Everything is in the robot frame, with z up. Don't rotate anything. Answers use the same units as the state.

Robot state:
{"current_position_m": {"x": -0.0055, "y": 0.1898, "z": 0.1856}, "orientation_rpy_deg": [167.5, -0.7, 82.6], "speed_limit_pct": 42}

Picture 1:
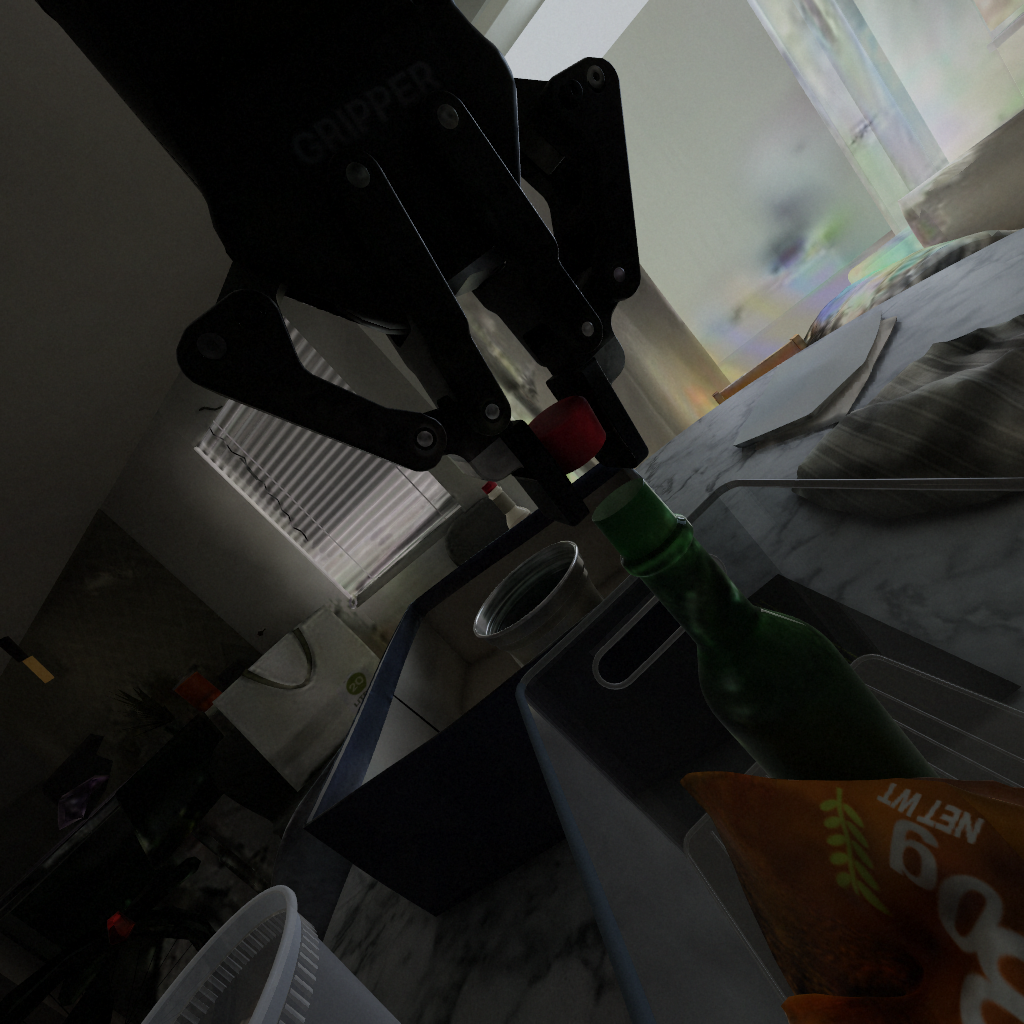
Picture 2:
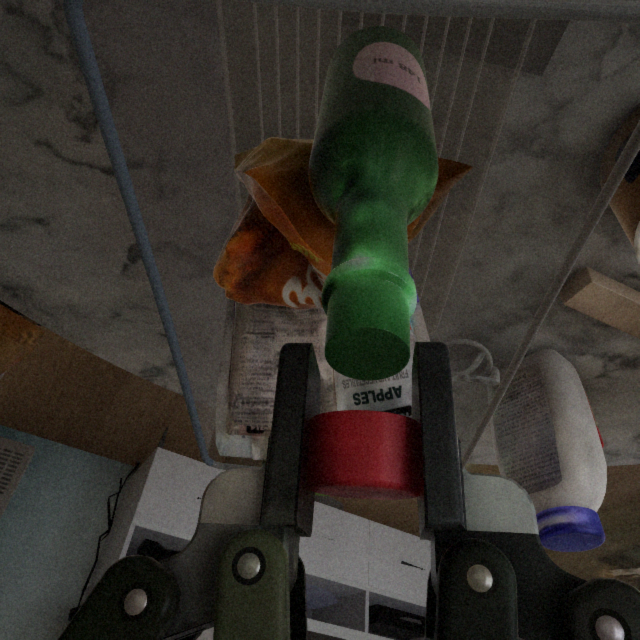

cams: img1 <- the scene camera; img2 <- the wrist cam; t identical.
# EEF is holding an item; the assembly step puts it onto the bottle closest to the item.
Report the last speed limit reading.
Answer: 42%
